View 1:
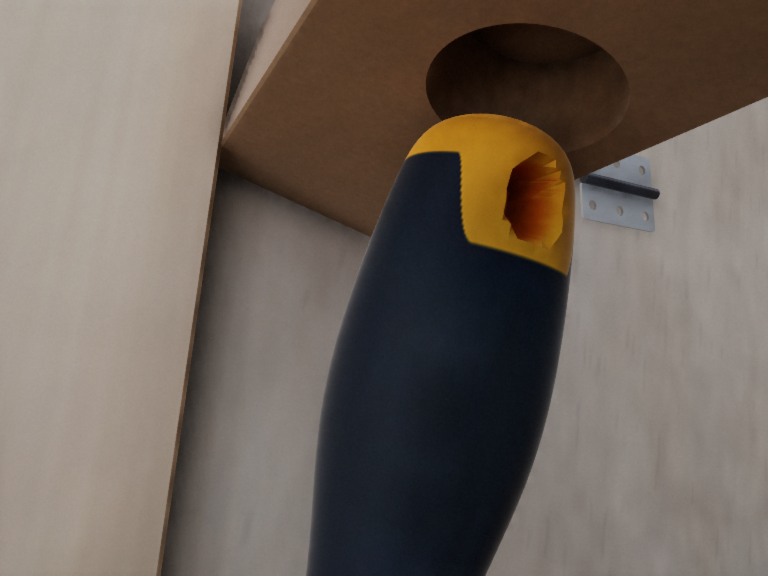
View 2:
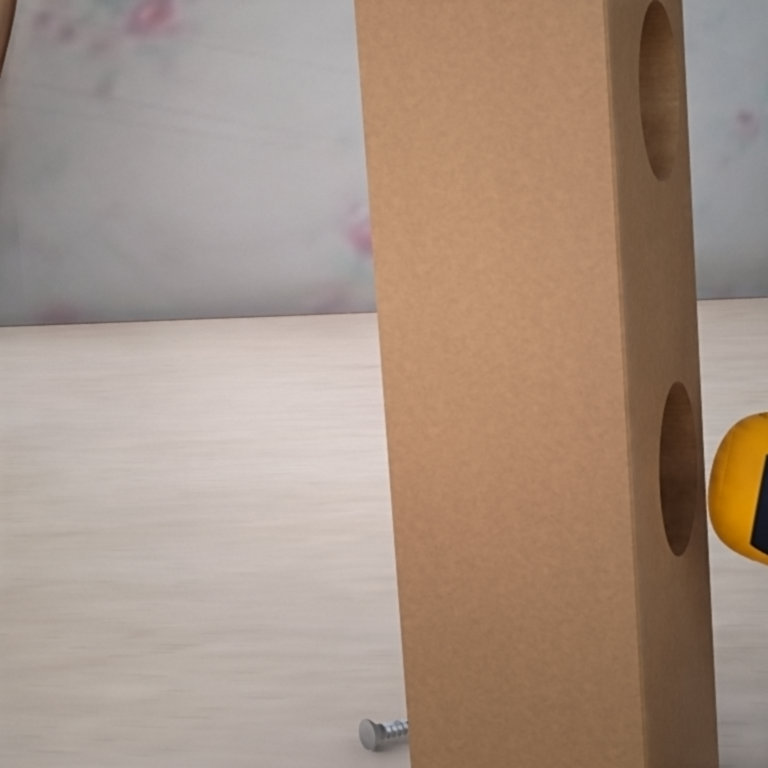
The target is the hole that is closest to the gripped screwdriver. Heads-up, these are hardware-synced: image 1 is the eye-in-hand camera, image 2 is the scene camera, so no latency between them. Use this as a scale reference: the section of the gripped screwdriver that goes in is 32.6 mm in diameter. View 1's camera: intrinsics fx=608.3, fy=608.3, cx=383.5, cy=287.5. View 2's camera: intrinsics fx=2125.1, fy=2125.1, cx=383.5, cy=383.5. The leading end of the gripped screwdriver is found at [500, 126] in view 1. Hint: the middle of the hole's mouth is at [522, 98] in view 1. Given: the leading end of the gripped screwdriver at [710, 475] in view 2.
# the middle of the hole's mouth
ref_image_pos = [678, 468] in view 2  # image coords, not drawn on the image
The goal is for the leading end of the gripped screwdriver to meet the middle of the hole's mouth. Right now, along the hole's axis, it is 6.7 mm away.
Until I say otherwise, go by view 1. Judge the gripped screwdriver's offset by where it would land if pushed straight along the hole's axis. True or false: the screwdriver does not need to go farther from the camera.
False
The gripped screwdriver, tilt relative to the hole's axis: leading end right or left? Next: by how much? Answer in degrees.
Right, 1 degree
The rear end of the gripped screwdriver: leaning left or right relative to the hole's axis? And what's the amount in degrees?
Left, 1 degree
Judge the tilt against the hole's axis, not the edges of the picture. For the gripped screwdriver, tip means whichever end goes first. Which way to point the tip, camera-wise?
Away from the camera.
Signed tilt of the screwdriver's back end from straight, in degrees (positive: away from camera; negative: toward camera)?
+14°
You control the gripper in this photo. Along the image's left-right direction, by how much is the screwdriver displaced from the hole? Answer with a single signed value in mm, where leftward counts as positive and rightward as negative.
+2 mm
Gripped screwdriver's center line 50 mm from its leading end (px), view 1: [426, 426]
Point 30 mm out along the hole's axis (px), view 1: [487, 260]
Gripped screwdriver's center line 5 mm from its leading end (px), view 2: [736, 480]
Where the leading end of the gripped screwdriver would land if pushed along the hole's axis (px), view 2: [676, 475]
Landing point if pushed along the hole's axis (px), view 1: [508, 93]
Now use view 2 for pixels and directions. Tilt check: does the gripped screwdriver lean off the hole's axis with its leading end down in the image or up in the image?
Up
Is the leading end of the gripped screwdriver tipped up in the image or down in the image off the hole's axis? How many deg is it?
Up, 10 degrees
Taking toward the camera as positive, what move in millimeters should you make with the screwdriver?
-2 mm
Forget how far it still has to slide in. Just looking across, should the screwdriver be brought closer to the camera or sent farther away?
farther away
